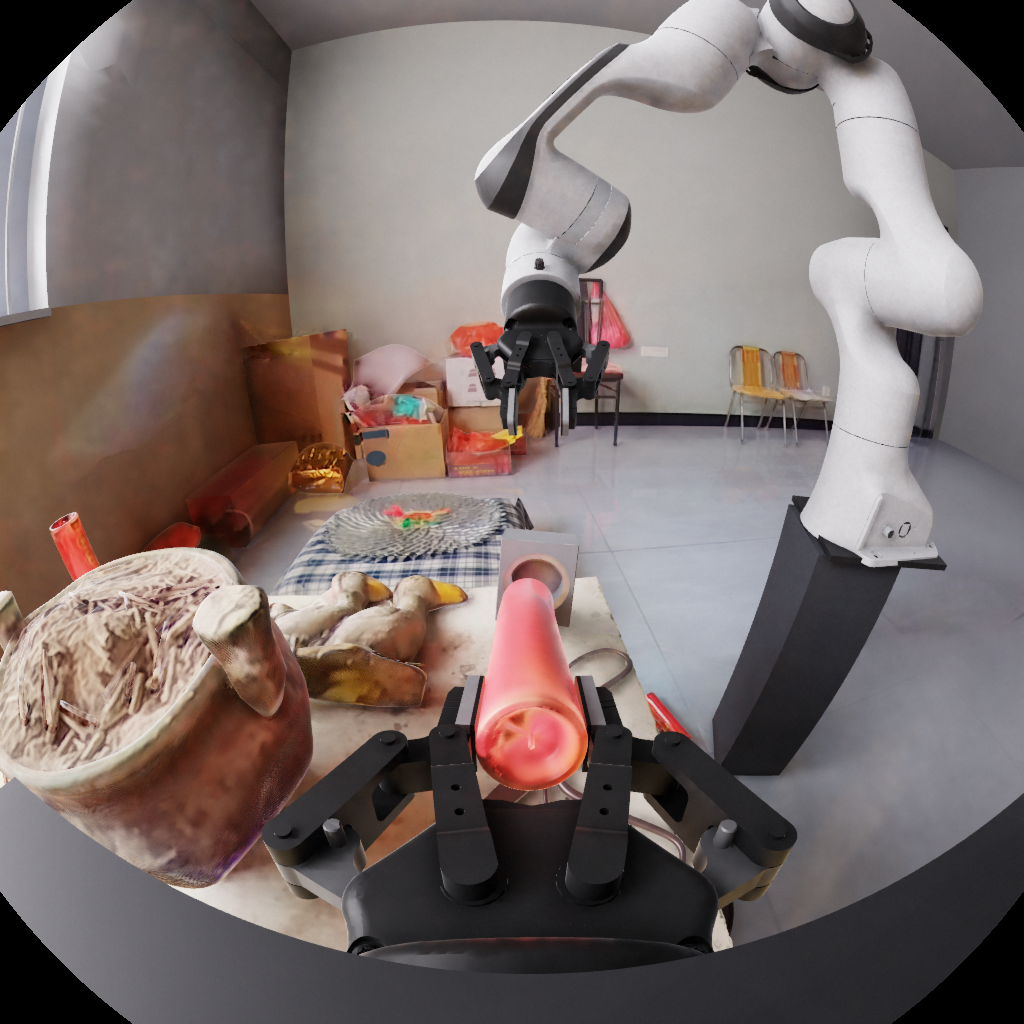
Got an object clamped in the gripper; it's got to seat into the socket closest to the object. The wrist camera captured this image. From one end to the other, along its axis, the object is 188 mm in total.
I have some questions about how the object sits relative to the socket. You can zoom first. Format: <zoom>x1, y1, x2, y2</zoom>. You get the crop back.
<zoom>430, 480, 680, 730</zoom>
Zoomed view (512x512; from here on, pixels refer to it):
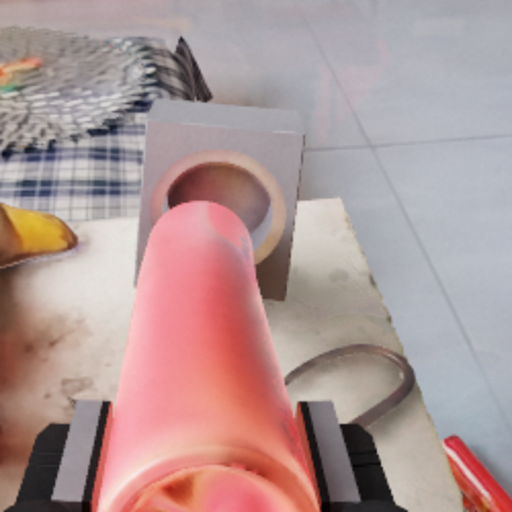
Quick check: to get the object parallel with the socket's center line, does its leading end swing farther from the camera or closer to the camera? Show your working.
If it were straight, the object would be seen about 21° from end-on
It's seen about 15° from end-on
Its back end leans 21 - 15 = 6° closer to the camera, so its leading end points farther from the camera
Answer: closer
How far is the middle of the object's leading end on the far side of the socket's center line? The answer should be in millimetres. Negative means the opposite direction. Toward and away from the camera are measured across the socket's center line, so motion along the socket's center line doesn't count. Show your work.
Leading end at x=199, y=250, socket at x=217, y=213
Gap along the axis ≈ 4.4 mm
Pushed straight in, it lands at x=200, y=246
Its miss has a component of 33.9 px farther from the camera
Scale that way ≈ 2.62 px/mm
Offset = 33.9 / 2.62 = 12.9 mm
Answer: 12.9
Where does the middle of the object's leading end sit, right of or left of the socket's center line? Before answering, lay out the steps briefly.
Leading end at x=199, y=250, socket at x=217, y=213
Gap along the axis ≈ 4.4 mm
Pushed straight in, it lands at x=200, y=246
Its miss has a component of 14.2 px left
Scale that way ≈ 2.78 px/mm
Offset = 14.2 / 2.78 = 5.1 mm
Answer: left
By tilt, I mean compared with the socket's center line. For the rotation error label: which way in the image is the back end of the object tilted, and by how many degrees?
Right, 3°
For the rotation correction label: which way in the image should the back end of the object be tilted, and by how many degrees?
Left, 3°
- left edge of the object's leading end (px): x=147, y=246
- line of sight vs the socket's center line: 18°
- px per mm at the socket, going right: 2.8
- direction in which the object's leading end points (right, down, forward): [0.02, -0.05, 1.00]
